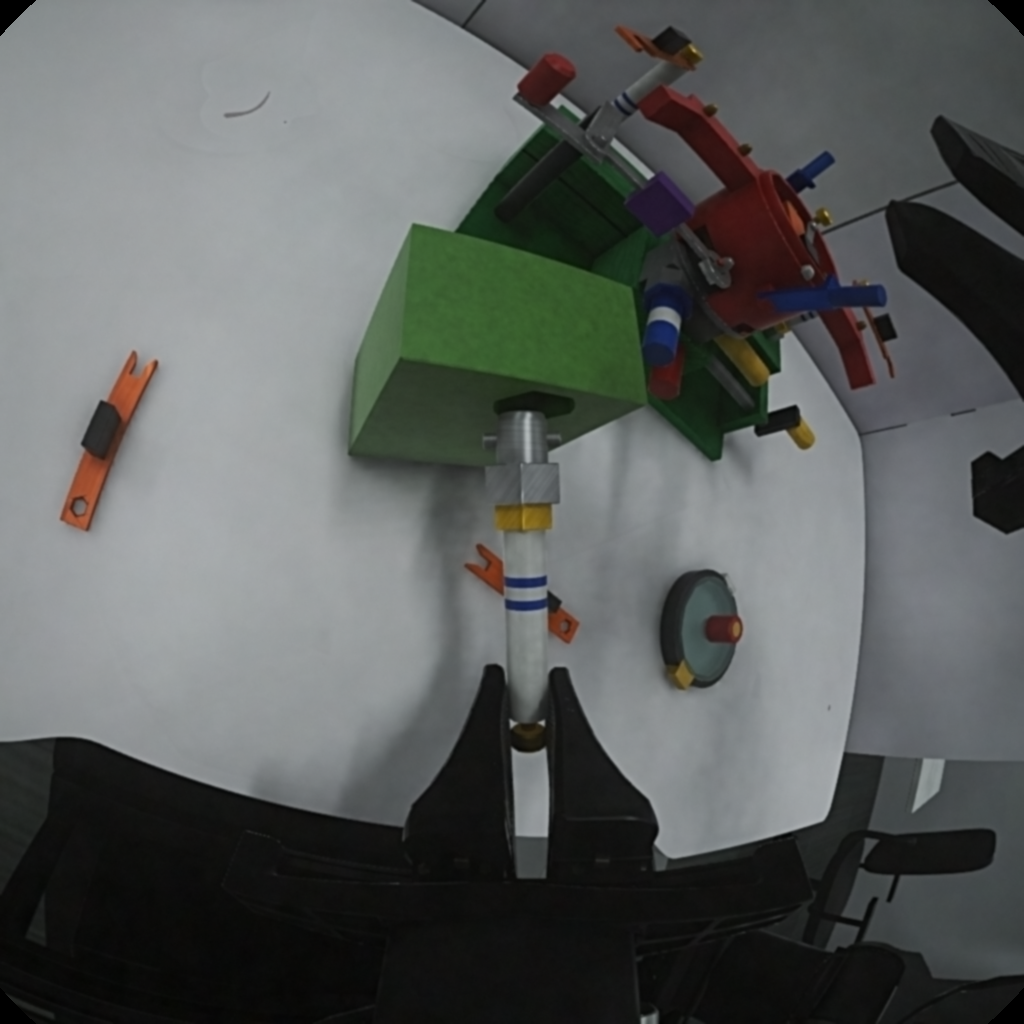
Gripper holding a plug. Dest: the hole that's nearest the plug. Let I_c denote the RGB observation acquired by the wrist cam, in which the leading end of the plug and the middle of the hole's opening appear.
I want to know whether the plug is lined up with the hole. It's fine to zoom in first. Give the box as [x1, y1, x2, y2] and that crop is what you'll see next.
[300, 300, 720, 720]
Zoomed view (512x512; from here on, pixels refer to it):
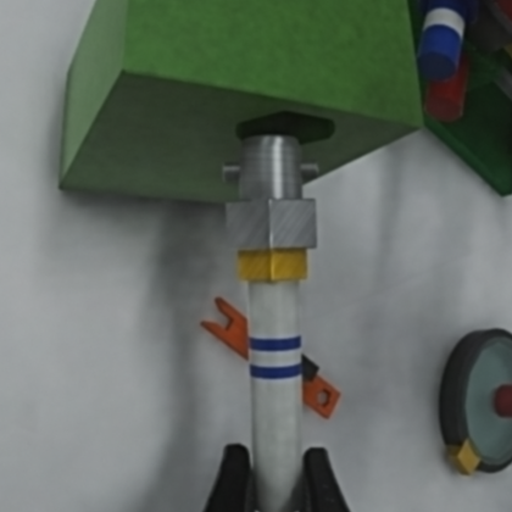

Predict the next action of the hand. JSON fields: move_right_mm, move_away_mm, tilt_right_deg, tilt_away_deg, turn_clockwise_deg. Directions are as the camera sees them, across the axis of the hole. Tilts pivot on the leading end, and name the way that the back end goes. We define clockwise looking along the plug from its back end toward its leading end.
{"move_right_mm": 4.1, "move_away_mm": 1.8, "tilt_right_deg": 0, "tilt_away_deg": -10, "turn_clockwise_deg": 0}

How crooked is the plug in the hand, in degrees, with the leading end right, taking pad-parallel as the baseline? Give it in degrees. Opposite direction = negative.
0
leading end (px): [269, 139]
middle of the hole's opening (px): [285, 130]
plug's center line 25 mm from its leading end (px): [272, 237]
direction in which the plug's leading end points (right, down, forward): [-0.03, -1.00, -0.02]
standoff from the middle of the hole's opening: 3.0 mm
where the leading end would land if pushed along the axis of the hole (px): [269, 128]
